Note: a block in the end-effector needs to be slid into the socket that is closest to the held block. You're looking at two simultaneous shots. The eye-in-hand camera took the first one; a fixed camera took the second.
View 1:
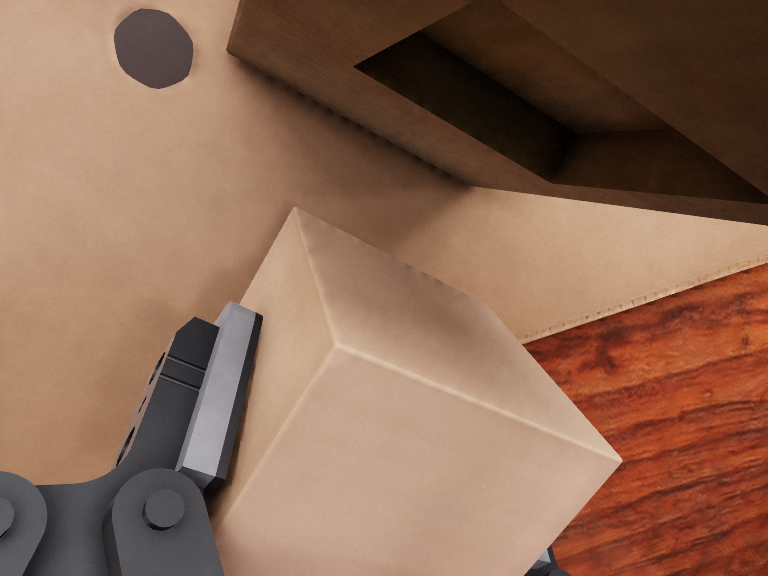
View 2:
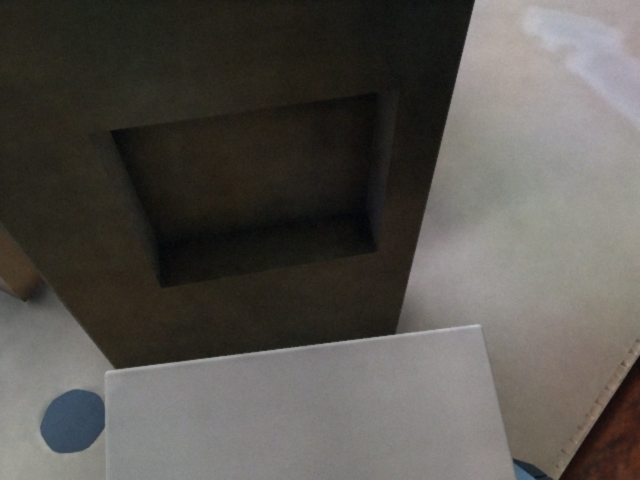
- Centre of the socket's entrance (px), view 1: (531, 124)
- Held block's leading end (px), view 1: (438, 316)
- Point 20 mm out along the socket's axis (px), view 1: (485, 221)
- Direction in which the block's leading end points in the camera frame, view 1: [0.52, -0.81, -0.26]
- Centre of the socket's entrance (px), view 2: (261, 204)
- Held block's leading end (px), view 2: (295, 374)
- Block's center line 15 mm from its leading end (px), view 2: (305, 453)
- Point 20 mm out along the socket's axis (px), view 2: (274, 279)
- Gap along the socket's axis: 41 mm
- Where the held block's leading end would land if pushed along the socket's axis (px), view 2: (266, 210)
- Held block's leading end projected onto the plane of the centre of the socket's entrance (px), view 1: (528, 127)

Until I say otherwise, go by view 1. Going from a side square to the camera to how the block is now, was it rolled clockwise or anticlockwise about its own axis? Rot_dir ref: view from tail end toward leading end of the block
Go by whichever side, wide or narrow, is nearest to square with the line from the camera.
Clockwise

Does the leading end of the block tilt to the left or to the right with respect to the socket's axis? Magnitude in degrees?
Right, 9°

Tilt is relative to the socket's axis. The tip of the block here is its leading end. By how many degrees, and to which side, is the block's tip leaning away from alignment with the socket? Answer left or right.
9 degrees, right

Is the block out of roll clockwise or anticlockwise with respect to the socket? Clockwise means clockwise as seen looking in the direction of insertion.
Clockwise

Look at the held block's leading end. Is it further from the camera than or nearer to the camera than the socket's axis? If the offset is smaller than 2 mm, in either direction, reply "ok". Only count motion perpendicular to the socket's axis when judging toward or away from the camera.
Further

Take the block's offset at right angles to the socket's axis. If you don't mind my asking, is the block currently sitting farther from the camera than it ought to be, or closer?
farther

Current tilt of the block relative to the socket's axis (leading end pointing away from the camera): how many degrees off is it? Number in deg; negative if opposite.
-9

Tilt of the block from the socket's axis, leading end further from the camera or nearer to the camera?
Nearer

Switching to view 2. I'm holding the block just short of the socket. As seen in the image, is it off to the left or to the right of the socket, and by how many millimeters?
To the right, 1 mm

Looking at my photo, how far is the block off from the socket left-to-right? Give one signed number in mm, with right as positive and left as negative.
+1 mm
